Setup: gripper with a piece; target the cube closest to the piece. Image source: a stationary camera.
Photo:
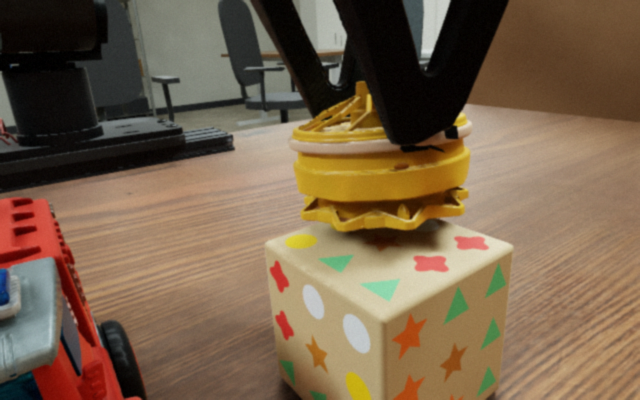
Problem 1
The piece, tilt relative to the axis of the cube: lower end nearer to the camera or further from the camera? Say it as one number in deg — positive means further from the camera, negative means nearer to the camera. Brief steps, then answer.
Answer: If it were straight, the piece would be seen about 69° from end-on
It's seen about 74° from end-on
Its top leans 74 - 69 = 5° further from the camera, so its lower end points nearer to the camera
Final answer: -5
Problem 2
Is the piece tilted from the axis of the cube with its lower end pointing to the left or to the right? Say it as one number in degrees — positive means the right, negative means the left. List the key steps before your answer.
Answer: Lower end at (382, 204)
20 mm back along its center line: (378, 138)
If it were straight, that would be at (382, 139)
The difference has a component of 4.4 px to the left
At about 3.55 px/mm, that's 4.4 / 3.55 = 1.2 mm
Its top leans asin(1.2 / 20) = 3° that way, so its lower end points to the right
Final answer: 3
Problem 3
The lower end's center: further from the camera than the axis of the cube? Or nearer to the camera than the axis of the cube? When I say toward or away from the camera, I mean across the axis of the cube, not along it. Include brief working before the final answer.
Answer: Lower end at (382, 204), cube at (384, 241)
Gap along the axis ≈ 6.2 mm
Pushed straight on, it lands at (382, 223)
Its miss has a component of 17.6 px further from the camera
Scale that way ≈ 1.46 px/mm
Offset = 17.6 / 1.46 = 12.1 mm
Final answer: further
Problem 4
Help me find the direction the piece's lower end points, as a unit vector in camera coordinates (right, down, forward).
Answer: [0.10, 0.96, 0.26]
